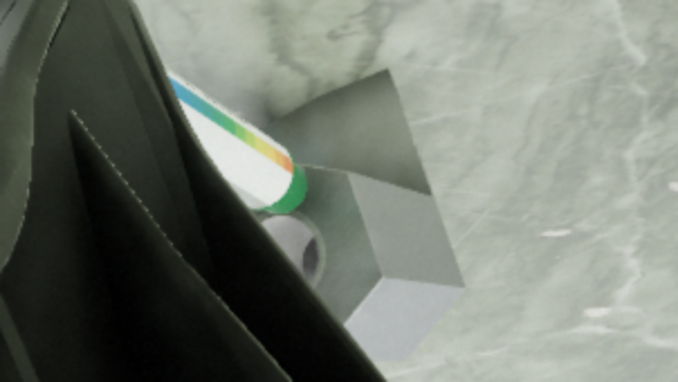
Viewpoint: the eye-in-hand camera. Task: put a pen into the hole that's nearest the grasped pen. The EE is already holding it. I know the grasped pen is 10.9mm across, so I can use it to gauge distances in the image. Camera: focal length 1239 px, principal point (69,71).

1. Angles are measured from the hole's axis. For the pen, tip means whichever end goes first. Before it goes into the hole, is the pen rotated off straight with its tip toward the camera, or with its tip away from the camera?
It's rotated with its tip toward the camera.
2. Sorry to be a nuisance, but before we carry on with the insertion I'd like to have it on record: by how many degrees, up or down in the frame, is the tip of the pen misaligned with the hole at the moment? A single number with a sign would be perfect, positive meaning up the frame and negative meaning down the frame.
-10°
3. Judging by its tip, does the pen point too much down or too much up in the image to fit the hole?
down
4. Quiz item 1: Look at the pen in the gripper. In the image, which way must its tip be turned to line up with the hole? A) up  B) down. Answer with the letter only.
A
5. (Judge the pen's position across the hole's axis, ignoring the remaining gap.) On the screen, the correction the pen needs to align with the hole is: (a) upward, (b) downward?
(b) downward
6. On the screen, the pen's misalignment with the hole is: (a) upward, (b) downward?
(a) upward
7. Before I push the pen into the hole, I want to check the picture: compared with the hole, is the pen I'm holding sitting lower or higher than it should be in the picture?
higher
